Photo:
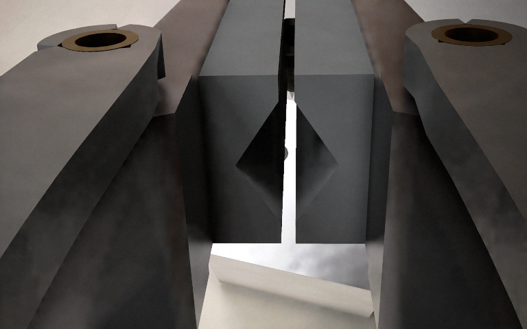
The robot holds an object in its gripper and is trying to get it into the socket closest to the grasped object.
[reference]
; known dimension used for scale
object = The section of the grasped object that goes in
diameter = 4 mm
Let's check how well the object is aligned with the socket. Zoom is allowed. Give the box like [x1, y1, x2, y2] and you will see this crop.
[190, 0, 400, 210]
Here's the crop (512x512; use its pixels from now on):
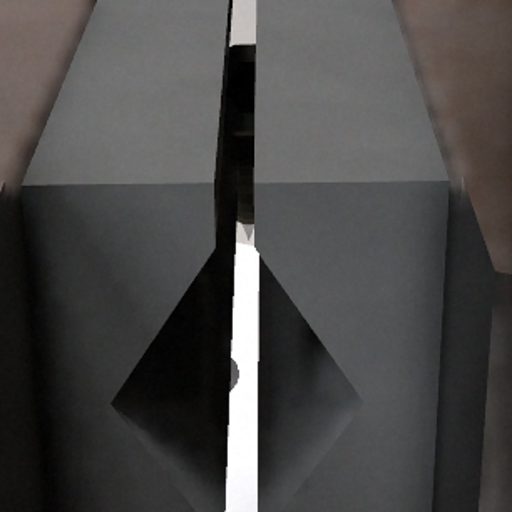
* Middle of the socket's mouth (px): (215, 373)

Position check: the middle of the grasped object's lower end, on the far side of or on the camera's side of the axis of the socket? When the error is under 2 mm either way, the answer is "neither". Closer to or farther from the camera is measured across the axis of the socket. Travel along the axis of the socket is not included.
neither
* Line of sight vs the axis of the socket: 23°
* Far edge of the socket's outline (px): (214, 351)
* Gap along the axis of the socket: 29.6 mm
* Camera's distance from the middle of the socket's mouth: 16.5 cm

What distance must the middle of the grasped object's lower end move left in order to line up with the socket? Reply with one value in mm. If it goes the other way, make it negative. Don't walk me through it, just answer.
3.9

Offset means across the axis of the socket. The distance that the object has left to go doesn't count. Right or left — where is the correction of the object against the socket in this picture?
Left
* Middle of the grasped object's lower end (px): (248, 241)
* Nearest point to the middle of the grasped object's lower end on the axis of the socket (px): (205, 245)
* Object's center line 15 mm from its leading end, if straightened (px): (247, 154)
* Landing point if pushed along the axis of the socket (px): (251, 370)

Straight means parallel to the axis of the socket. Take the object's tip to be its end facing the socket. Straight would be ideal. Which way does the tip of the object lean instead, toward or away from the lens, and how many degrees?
Away from the lens, 3°
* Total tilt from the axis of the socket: 3°
